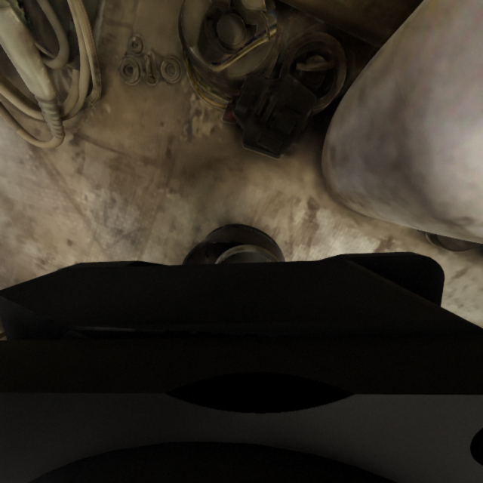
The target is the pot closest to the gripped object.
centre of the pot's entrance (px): (229, 292)
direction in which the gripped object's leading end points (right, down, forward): [0.06, -0.39, 0.92]
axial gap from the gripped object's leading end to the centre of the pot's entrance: 4.6 mm
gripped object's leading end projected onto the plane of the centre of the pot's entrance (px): (247, 273)

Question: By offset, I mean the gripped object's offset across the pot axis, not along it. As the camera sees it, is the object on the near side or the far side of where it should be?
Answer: the near side

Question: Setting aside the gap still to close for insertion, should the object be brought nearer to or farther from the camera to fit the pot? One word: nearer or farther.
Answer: farther

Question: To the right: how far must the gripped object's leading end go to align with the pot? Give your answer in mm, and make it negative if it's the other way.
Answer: -10.1

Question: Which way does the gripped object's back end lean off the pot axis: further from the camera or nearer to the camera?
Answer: further

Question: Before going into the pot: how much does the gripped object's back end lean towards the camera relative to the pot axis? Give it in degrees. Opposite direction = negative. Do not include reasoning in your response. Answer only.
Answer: -9.6
